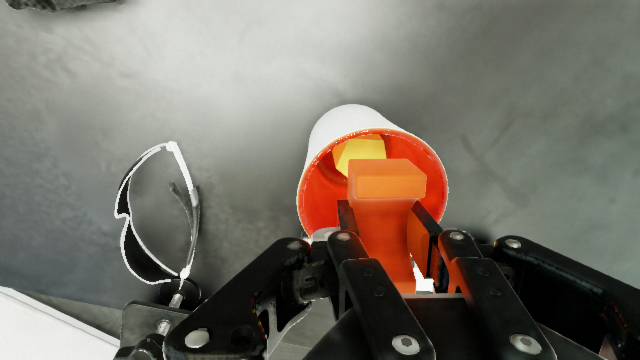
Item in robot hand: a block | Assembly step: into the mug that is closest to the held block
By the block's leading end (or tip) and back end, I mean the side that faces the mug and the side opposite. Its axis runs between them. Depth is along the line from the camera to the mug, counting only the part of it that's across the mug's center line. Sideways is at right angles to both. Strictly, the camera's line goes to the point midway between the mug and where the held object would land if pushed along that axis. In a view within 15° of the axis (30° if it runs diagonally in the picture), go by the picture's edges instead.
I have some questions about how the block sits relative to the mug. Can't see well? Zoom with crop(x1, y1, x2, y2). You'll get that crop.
crop(200, 50, 480, 330)
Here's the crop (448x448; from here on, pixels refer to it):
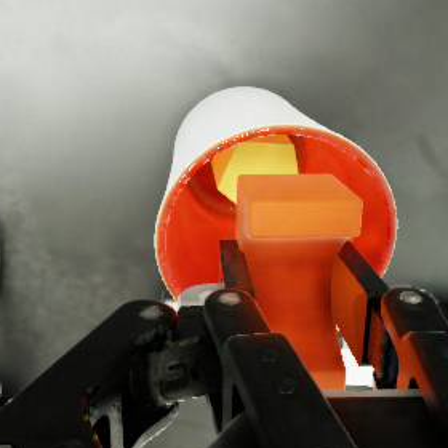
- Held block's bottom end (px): x=280, y=264
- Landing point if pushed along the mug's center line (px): x=267, y=231
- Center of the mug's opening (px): x=277, y=243
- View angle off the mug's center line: 29.3°

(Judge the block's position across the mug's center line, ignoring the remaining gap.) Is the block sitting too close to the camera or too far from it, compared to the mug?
Too close

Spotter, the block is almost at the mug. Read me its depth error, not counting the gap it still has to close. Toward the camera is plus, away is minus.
+6.4 mm
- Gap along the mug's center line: 24.9 mm

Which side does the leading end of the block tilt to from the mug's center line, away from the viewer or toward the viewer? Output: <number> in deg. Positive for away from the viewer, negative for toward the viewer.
6.2

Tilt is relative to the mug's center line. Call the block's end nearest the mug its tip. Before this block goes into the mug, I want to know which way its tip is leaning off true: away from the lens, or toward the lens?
Away from the lens
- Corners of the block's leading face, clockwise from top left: x=236, y=173, x=333, y=172, x=319, y=346, x=232, y=348
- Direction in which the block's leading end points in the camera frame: [-0.03, -0.29, 0.96]
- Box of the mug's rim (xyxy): [164, 134, 389, 336]
